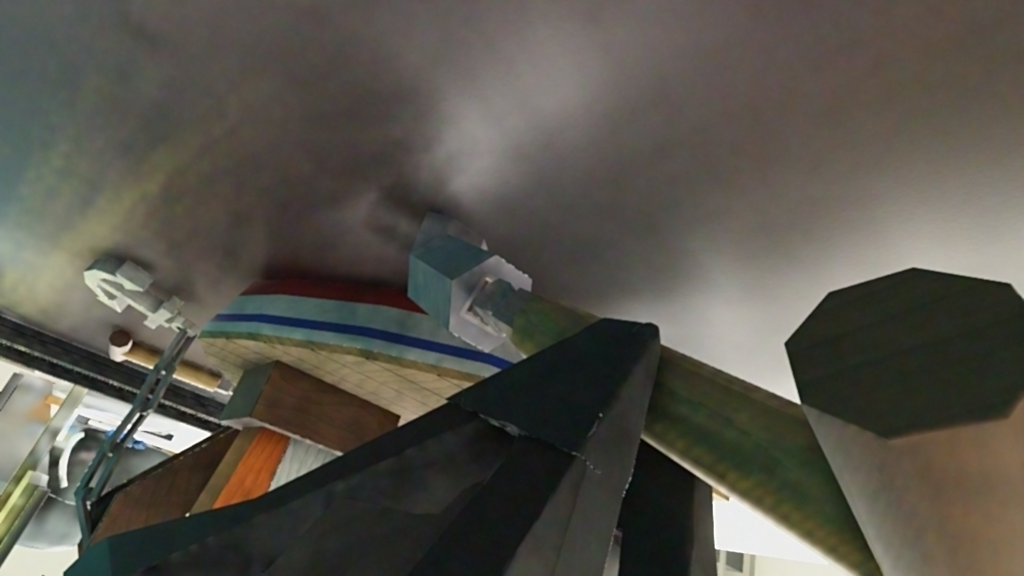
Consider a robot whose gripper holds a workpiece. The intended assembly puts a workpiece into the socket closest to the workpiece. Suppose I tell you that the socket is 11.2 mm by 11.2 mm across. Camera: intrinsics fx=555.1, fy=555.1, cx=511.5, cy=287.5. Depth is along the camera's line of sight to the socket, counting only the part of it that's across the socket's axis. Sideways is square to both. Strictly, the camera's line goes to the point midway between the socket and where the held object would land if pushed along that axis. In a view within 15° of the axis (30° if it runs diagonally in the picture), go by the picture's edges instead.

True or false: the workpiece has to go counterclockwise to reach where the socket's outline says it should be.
True.

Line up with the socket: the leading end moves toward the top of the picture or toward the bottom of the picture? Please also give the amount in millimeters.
0.6 mm down

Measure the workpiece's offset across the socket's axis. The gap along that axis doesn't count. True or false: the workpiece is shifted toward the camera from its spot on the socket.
True

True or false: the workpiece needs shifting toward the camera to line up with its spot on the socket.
False

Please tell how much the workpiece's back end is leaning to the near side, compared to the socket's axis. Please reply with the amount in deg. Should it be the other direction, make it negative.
-1

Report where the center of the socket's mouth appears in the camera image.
(491, 304)

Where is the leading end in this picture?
(490, 300)

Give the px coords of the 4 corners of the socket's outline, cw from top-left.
(486, 276), (517, 296), (496, 331), (464, 312)

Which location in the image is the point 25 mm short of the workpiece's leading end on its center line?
(537, 326)

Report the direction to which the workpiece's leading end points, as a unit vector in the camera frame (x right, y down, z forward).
[-0.46, -0.21, 0.86]

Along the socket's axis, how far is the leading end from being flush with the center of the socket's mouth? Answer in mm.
2.9 mm

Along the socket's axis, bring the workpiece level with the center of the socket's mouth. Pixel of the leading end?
(485, 298)

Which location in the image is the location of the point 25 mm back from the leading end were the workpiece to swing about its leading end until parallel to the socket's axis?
(534, 328)
